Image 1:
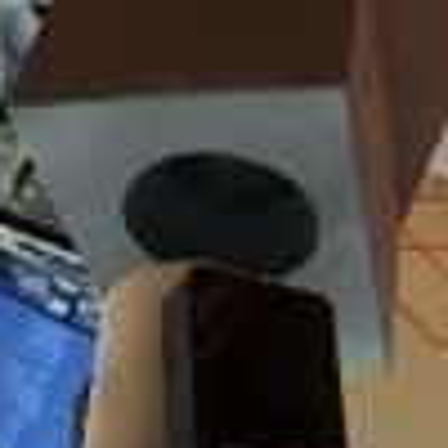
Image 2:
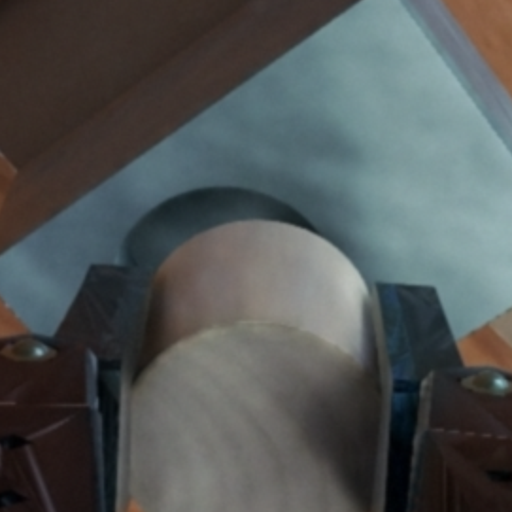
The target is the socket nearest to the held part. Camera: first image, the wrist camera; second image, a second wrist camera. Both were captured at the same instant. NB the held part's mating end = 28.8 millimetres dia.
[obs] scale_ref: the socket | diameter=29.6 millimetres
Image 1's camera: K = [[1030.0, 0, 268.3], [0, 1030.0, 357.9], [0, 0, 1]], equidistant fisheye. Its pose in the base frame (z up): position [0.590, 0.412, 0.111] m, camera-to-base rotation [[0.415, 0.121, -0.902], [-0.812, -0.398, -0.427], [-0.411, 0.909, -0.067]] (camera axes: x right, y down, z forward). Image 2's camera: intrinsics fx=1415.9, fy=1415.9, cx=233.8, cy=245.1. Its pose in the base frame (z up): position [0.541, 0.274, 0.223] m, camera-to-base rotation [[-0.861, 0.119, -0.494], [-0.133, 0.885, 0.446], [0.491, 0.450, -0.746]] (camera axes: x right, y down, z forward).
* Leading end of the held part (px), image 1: x=202, y=318
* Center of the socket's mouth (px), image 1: x=220, y=223
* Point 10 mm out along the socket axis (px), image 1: x=209, y=277
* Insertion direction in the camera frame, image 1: [0.13, -0.83, 0.54]
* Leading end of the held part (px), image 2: x=257, y=327
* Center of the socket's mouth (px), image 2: x=224, y=288
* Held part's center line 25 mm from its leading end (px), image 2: x=252, y=426
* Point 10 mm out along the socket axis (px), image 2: x=220, y=325
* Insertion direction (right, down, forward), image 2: [0.04, -0.44, 0.89]
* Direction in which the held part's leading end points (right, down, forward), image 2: [0.04, -0.36, 0.93]
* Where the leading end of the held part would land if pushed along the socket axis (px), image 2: x=260, y=276
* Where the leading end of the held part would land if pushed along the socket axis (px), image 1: x=217, y=244
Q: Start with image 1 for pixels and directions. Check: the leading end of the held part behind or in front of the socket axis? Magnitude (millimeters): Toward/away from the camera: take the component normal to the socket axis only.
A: Behind, 5.1 mm
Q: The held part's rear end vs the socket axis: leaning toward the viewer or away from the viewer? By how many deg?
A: Away, 2°
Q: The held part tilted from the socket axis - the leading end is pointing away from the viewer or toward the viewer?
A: Toward
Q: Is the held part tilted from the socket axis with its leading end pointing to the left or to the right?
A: Left
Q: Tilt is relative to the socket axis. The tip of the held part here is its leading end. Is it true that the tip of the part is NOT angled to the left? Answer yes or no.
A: no
